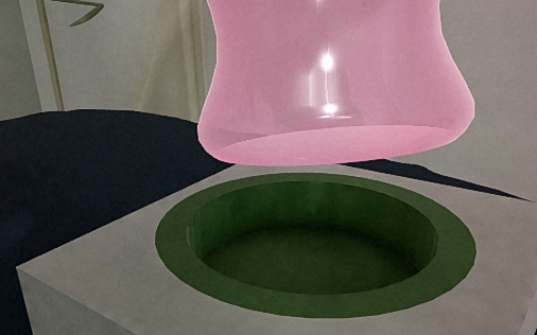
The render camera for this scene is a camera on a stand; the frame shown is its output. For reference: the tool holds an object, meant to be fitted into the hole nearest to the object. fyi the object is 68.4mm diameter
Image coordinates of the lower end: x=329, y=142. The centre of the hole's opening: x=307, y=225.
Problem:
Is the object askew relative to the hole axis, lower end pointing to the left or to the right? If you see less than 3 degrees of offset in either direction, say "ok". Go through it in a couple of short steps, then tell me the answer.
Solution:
Lower end at x=329, y=142
30 mm back along its center line: x=322, y=22
If it were straight, that would be at x=334, y=21
The difference has a component of 12.2 px to the left
At about 4.18 px/mm, that's 12.2 / 4.18 = 2.9 mm
Its top leans asin(2.9 / 30) = 6° that way, so its lower end points to the right
=> Right
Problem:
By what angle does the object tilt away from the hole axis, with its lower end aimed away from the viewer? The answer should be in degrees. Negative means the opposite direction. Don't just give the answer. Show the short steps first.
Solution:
If it were straight, the object would be seen about 73° from end-on
It's seen about 82° from end-on
Its top leans 82 - 73 = 9° away from the viewer, so its lower end points toward the viewer
=> -9
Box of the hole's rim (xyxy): [186, 181, 438, 294]
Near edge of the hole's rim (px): x=302, y=294
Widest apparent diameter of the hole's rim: 252 px
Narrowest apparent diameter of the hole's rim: 113 px
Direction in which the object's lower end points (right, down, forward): [0.11, 0.96, 0.26]
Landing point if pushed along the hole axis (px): x=324, y=227
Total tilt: 10 degrees
